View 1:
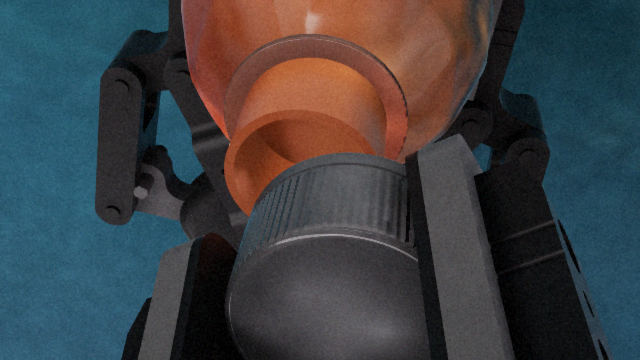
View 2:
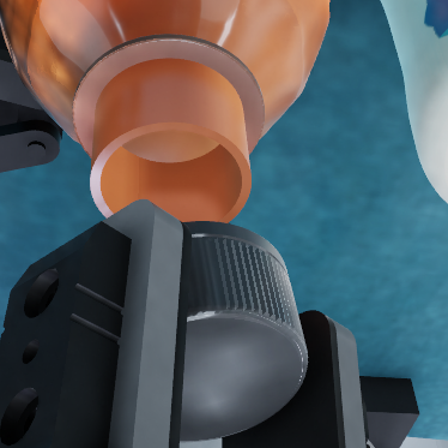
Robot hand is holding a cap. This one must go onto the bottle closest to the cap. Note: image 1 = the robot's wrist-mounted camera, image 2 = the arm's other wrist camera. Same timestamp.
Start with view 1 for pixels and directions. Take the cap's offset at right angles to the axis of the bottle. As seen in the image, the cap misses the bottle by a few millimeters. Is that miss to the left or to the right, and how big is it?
To the right, 8.9 mm
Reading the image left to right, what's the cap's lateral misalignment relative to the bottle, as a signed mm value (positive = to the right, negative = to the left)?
+8.9 mm
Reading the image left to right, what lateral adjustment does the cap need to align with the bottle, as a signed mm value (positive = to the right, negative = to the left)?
-8.9 mm
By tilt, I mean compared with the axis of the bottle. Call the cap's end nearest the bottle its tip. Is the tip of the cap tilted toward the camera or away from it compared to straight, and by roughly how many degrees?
Away from the camera, 5°
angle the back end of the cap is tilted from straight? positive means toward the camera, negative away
+5°
